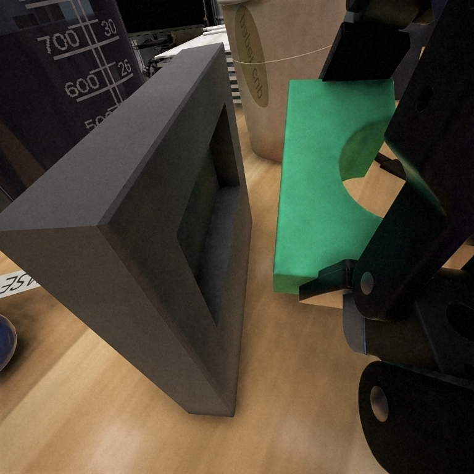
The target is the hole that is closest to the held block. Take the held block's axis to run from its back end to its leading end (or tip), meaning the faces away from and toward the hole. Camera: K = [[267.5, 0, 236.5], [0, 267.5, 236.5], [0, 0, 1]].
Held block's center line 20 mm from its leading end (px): (334, 192)
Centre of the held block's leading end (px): (280, 190)
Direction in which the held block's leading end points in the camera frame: [-0.98, -0.07, 0.17]
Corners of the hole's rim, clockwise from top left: (225, 101), (240, 185), (217, 328), (175, 235)

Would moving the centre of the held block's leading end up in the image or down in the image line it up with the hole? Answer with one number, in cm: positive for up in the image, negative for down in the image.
-0.19

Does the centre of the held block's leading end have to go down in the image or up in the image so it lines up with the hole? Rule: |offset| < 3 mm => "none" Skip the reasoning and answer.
none
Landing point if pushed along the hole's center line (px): (227, 194)
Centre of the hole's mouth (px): (221, 199)

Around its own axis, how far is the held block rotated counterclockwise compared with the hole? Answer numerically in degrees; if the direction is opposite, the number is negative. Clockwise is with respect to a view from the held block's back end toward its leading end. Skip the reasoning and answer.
25.0

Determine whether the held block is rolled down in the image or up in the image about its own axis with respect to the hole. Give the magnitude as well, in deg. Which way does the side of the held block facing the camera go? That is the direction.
25.0 degrees down

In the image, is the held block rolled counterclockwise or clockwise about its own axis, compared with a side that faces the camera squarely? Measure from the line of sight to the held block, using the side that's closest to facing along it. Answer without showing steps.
Clockwise

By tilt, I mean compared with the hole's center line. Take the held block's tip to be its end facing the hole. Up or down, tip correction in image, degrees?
Down 6.7°

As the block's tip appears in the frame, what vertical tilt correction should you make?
Tip tilted down

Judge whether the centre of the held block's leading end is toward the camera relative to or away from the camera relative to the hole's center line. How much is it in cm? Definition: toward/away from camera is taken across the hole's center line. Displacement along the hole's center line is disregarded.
1.14 cm away

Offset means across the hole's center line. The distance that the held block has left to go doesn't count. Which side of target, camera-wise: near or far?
Far.
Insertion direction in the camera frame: [-0.98, 0.04, 0.18]
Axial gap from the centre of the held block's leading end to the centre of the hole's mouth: 2.11 cm
